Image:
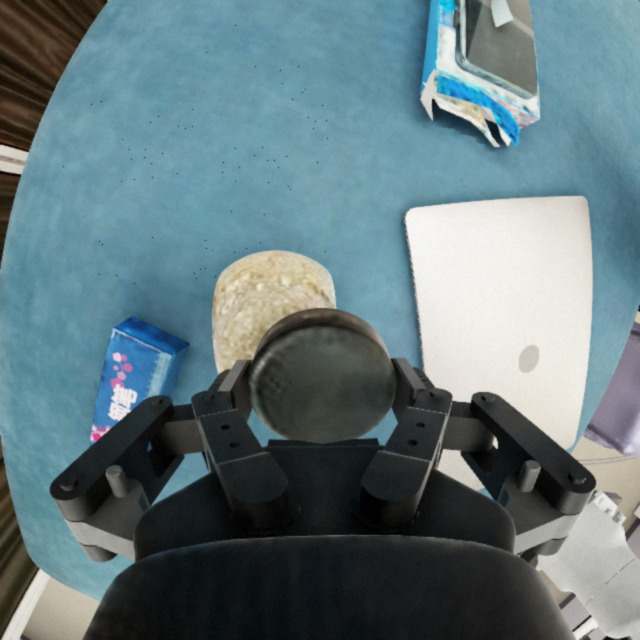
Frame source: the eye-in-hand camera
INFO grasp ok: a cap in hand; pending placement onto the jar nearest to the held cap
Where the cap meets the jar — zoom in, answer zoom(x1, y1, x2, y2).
zoom(190, 200, 500, 510)
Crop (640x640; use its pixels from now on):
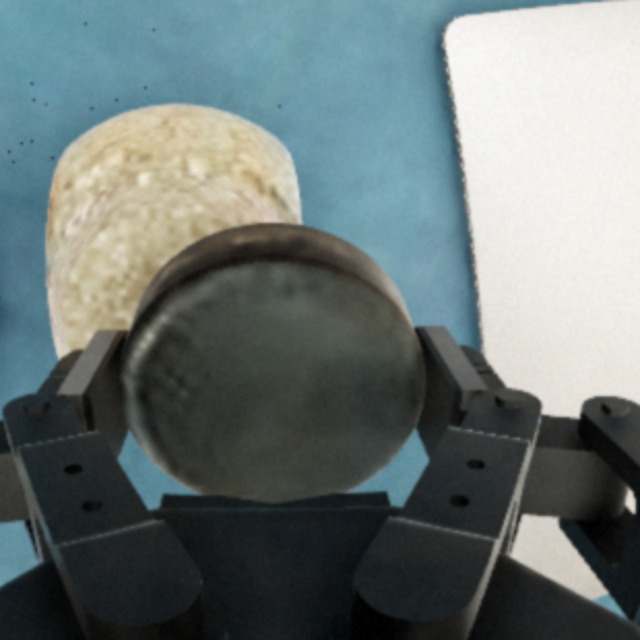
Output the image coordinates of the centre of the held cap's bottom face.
[271, 353]
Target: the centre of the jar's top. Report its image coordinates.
[173, 319]
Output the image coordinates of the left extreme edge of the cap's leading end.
[133, 360]
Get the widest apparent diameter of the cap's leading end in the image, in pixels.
280 px
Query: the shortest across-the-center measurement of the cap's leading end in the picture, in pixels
237 px
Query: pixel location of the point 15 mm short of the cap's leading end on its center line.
[272, 391]
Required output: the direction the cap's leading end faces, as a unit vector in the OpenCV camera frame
[0.00, -0.40, 0.92]
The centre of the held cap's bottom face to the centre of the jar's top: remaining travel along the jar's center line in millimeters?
10 mm
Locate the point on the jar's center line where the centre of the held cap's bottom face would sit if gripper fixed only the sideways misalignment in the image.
[172, 334]
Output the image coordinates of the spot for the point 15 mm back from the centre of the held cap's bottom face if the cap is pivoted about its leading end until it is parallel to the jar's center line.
[279, 380]
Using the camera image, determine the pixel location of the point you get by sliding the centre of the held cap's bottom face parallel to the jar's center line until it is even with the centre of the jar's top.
[267, 338]
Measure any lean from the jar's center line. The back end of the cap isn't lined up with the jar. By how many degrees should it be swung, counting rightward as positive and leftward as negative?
+7°
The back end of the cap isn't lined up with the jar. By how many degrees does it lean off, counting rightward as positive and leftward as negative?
-7°
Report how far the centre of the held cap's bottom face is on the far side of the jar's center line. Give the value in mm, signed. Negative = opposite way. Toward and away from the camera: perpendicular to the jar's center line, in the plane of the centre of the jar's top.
8
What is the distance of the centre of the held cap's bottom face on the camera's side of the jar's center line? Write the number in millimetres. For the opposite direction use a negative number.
-8
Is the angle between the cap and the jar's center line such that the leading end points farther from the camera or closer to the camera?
Closer
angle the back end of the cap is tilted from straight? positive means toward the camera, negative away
-9°
